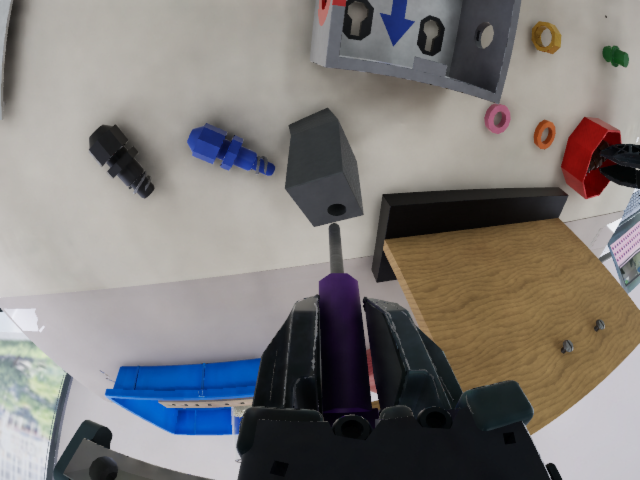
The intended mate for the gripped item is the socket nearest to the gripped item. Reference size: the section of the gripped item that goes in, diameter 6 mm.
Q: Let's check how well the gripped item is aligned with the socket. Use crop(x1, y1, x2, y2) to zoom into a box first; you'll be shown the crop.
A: crop(270, 170, 390, 290)
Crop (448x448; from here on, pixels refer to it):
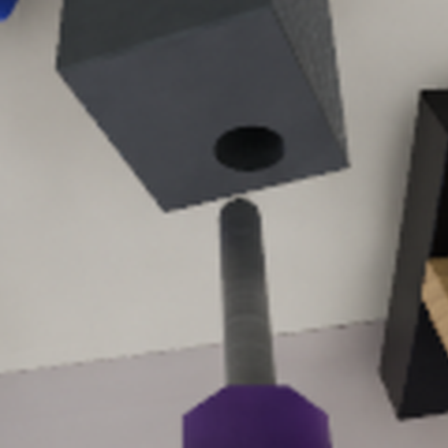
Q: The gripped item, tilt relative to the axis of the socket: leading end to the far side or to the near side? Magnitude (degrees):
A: far side, 18°
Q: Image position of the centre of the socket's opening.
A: (250, 149)
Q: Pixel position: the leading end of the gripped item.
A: (238, 206)
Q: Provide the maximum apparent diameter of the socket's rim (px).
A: 73 px
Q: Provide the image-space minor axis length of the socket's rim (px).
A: 45 px
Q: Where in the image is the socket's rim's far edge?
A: (250, 171)
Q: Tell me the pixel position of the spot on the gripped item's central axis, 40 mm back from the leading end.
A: (252, 419)
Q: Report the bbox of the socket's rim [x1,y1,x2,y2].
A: [213, 125, 286, 171]
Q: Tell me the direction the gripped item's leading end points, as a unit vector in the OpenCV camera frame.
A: [0.00, -0.64, 0.77]
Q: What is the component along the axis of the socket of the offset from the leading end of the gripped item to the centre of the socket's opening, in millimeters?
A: 10.2 mm
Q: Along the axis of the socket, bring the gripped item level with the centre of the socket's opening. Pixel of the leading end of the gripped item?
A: (236, 149)
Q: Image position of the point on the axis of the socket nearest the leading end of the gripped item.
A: (252, 205)
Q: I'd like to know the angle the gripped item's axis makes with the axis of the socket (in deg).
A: 18°
